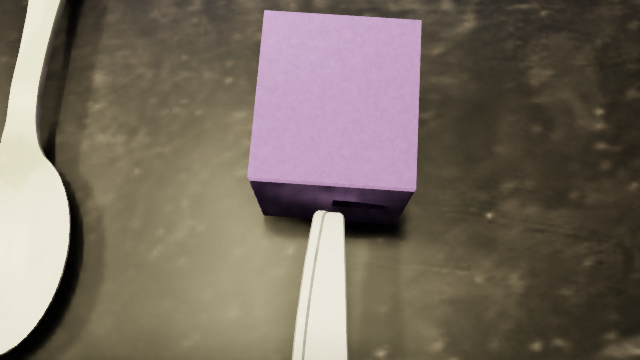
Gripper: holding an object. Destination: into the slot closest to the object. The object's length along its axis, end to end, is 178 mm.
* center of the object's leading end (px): [329, 212]
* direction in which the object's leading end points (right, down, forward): [0.07, -0.96, 0.26]
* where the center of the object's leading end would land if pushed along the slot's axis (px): [329, 201]
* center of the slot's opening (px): [359, 205]
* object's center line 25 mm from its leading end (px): [321, 324]
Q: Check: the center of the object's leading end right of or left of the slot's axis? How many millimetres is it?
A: left, 6.9 mm
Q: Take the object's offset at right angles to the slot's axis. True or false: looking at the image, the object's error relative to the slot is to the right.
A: False
